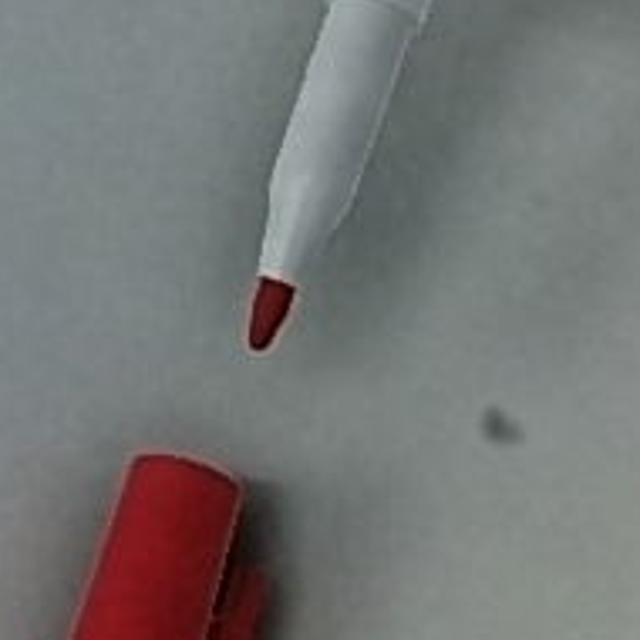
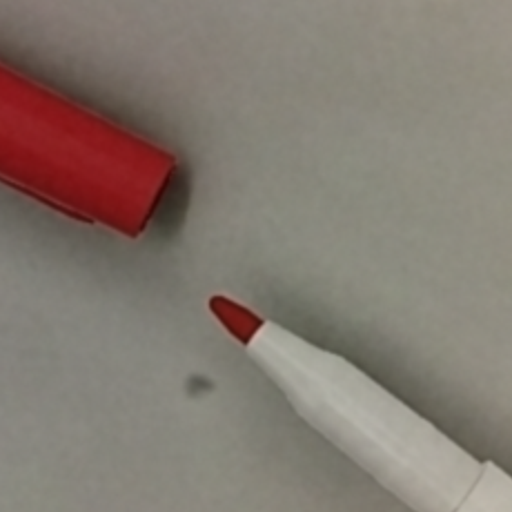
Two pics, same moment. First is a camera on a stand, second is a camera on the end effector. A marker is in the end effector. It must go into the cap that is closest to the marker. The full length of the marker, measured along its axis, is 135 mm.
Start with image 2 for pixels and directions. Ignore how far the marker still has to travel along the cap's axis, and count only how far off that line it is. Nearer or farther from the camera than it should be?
nearer

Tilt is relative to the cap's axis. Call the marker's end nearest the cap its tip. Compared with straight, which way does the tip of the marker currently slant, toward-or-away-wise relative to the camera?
Away from the camera

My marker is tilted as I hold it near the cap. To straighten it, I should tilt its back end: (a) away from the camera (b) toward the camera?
a

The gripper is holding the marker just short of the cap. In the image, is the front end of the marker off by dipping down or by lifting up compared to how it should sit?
up

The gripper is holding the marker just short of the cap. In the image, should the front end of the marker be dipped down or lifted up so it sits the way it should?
down

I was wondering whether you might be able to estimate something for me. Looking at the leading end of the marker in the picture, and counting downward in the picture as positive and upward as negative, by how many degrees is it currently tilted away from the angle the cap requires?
-12°

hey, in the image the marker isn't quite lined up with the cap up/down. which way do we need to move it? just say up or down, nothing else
up

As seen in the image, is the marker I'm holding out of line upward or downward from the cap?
downward

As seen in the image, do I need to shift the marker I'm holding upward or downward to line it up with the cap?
upward
